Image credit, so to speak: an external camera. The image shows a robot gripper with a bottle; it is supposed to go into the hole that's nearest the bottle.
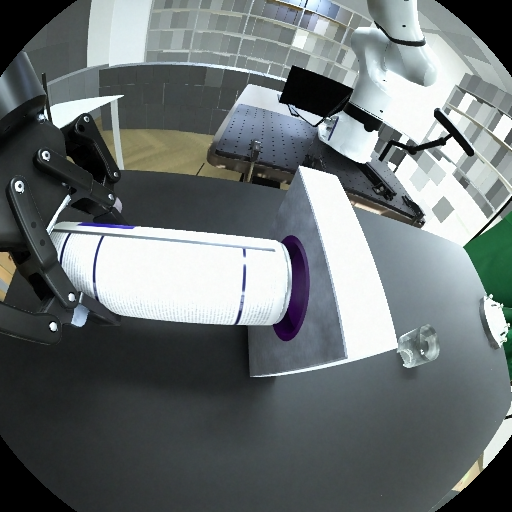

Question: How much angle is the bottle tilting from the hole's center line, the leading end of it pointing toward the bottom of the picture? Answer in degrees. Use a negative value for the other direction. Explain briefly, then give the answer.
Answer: Leading end at (275, 282)
50 mm back along its center line: (204, 278)
If it were straight, that would be at (204, 277)
The difference has a component of 0.4 px toward the bottom of the picture
At about 1.5 px/mm, that's 0.4 / 1.5 = 0.3 mm
Its back end leans asin(0.3 / 50) = 0° that way
Answer: 0

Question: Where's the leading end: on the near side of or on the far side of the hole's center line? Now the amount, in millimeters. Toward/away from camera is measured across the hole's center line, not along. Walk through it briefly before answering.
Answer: Leading end at (275, 282), hole at (284, 288)
Gap along the axis ≈ 3.3 mm
Pushed straight in, it lands at (279, 283)
Its miss has a component of 5.0 px to the far side
Scale that way ≈ 0.51 px/mm
Offset = 5.0 / 0.51 = 9.8 mm
Answer: Far side, 9.8 mm
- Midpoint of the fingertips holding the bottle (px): (124, 282)
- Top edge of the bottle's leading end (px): (277, 243)
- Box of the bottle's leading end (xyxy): [263, 242, 292, 323]
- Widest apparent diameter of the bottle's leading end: 81 px
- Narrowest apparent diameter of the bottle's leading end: 29 px
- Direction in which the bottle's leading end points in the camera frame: [0.96, 0.09, 0.25]
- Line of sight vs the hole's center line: 69°
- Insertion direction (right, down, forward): [0.97, 0.09, 0.23]
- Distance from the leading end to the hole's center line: 10.3 mm
